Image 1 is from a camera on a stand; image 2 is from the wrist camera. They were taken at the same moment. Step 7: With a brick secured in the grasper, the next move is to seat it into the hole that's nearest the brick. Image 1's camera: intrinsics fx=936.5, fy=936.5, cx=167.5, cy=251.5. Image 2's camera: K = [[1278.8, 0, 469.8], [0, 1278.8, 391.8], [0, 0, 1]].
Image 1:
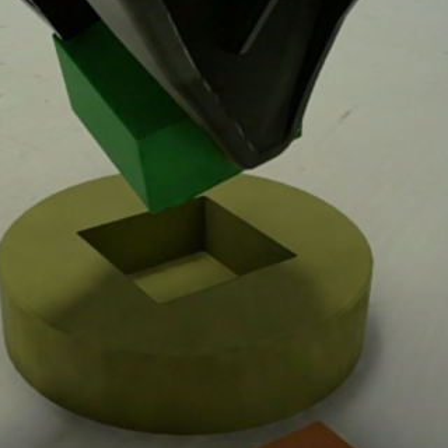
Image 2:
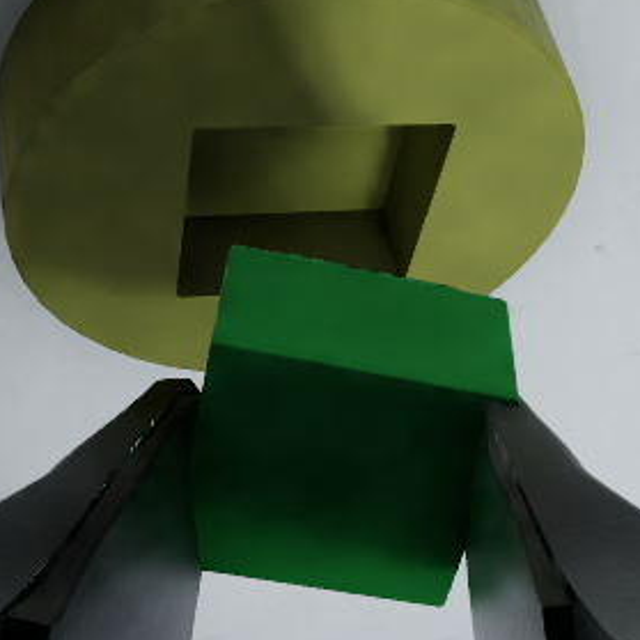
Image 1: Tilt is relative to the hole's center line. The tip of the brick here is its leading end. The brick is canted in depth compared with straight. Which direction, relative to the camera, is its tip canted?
Away from the camera
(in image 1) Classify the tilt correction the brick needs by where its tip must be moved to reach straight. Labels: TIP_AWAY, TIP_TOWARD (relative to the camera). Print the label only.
TIP_TOWARD
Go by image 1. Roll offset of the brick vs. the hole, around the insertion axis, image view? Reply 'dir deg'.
cw 4
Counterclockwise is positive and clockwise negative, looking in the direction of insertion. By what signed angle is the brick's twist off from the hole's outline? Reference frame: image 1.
-4°
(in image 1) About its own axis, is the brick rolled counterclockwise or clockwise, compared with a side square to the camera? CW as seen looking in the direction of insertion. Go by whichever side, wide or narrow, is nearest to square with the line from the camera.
counterclockwise
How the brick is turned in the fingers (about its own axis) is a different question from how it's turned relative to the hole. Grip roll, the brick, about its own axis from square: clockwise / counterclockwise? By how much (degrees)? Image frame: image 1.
clockwise, 13°
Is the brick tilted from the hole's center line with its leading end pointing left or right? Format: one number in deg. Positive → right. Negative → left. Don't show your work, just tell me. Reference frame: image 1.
6
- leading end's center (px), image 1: (186, 140)
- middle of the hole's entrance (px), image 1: (184, 243)
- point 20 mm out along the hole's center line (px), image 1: (185, 153)
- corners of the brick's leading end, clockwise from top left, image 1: (93, 129), (208, 72), (283, 152), (160, 216)
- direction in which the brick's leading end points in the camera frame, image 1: [0.11, 0.59, 0.80]
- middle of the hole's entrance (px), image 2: (310, 214)
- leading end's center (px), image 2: (345, 357)
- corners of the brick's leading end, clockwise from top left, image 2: (255, 244), (478, 290), (424, 456), (220, 420)
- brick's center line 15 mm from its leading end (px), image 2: (340, 435)
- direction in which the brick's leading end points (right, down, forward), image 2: [-0.04, -0.61, 0.79]
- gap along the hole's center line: 23 mm
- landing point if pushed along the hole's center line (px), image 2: (308, 215)
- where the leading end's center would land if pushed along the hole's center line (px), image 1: (185, 244)
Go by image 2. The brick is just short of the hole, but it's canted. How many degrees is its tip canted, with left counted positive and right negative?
-10°
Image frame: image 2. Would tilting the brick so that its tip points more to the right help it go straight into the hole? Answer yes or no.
no
